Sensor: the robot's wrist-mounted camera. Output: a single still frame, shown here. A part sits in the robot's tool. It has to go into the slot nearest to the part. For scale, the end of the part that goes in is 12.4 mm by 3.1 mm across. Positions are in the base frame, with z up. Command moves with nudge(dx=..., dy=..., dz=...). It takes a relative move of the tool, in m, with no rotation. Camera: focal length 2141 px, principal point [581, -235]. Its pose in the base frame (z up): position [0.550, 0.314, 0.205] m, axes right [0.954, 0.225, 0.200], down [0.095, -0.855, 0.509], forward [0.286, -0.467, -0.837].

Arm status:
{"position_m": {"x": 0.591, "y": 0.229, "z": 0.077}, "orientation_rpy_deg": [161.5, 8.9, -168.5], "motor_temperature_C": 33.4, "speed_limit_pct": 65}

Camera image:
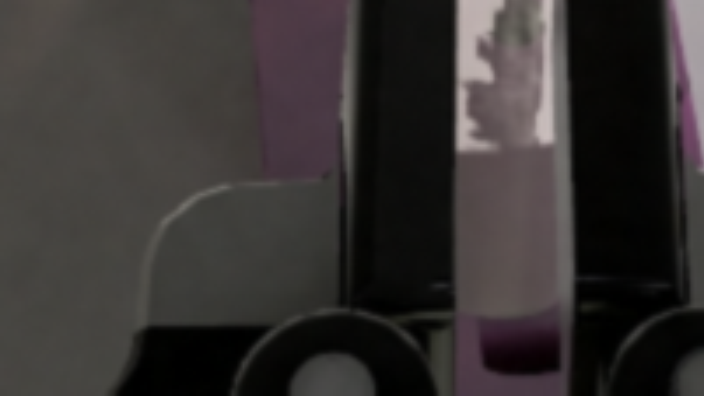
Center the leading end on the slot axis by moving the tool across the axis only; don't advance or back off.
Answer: nudge(dx=0.006, dy=0.000, dz=0.003)
